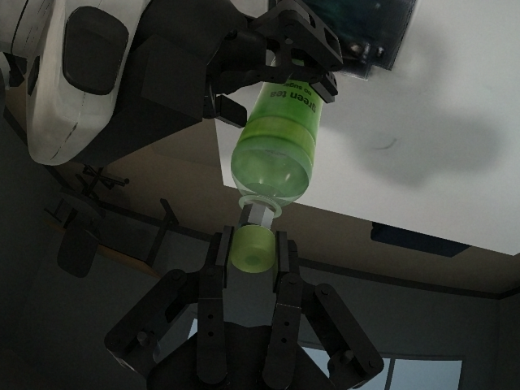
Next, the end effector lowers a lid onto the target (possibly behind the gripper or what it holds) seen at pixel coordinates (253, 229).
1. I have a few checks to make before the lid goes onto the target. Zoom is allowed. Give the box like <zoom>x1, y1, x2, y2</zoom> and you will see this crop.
<zoom>200, 190, 300, 290</zoom>
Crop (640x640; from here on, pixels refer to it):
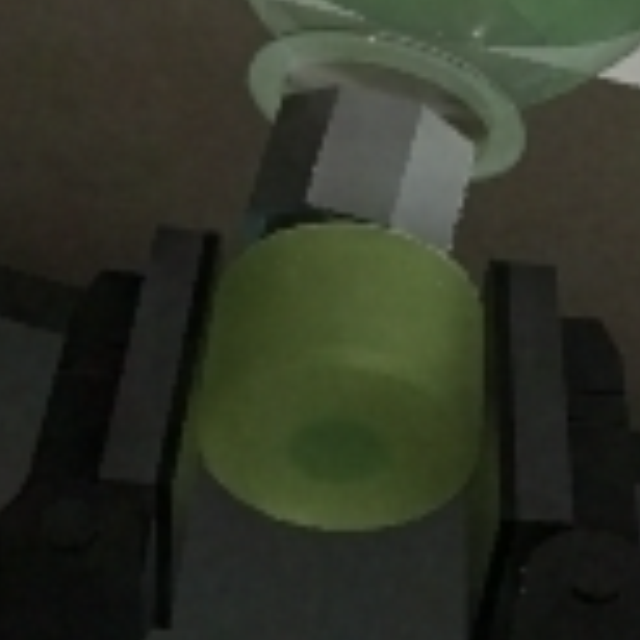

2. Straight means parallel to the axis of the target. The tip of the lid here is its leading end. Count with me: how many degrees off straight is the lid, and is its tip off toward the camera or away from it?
24 degrees, away from the camera.

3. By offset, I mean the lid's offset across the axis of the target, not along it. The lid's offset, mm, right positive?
2.4 mm

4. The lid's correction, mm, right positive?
-2.4 mm

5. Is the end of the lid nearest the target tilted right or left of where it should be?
left

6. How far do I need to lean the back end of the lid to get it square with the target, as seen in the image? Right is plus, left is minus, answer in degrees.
-8°

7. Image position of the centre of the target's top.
[342, 254]

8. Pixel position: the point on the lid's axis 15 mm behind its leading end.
[338, 429]

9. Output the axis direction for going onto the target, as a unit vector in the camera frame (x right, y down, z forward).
[0.25, -0.83, 0.49]

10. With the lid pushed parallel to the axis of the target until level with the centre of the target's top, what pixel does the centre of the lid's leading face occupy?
[366, 252]

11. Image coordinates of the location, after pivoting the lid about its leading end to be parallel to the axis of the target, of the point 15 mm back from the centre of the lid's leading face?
[309, 451]
